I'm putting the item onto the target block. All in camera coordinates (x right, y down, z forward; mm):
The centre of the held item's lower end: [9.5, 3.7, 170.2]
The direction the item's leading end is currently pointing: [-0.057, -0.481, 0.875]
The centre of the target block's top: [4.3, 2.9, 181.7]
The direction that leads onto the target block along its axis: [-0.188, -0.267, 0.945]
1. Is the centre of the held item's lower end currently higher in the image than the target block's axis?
Yes
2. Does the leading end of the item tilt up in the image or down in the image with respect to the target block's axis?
Up
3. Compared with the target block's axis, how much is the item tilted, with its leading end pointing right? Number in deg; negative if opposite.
+7
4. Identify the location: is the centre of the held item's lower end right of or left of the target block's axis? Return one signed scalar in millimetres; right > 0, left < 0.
+2.9
